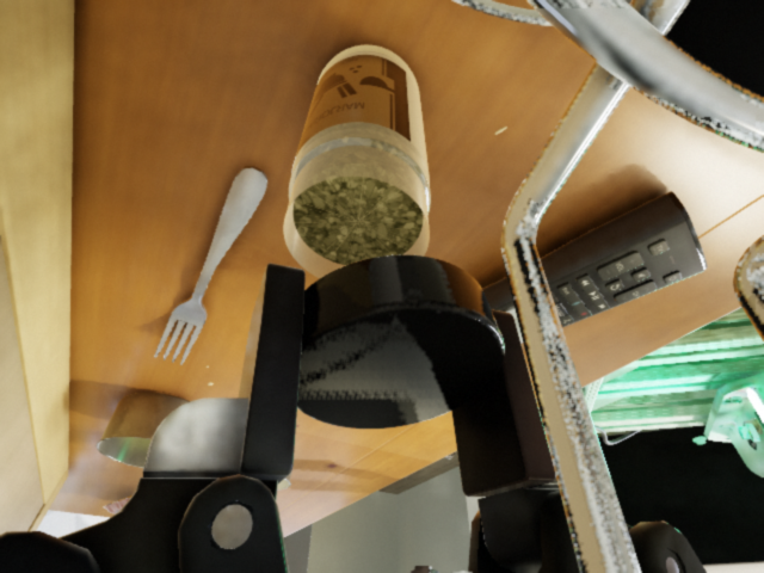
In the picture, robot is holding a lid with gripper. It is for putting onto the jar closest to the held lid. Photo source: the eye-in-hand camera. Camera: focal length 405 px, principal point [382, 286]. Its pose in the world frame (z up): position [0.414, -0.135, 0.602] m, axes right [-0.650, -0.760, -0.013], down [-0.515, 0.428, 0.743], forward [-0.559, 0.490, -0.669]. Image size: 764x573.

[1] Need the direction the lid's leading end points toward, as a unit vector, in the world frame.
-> [0.07, 0.14, -0.99]
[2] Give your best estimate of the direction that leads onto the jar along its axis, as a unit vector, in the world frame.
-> [0.00, 0.00, -1.00]
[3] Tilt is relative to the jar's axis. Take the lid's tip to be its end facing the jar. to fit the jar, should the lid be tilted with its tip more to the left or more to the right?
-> right
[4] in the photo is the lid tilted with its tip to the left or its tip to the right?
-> left
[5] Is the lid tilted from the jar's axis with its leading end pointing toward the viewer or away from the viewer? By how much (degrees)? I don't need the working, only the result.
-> away, 2.4°
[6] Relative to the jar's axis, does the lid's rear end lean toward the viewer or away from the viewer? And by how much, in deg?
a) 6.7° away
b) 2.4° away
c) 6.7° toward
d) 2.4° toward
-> d
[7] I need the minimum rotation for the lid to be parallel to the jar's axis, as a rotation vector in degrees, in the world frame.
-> [-8, 4, 0]
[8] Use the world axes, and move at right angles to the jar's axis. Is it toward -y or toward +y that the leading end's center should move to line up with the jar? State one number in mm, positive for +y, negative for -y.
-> 6
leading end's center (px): [387, 330]
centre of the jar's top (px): [358, 221]
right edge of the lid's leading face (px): [484, 322]
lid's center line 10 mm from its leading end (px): [394, 368]
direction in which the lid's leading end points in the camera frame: [-0.14, -0.71, 0.69]
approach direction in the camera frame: [0.01, -0.74, 0.67]
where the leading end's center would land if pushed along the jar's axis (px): [388, 223]
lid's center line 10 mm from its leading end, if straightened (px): [387, 369]
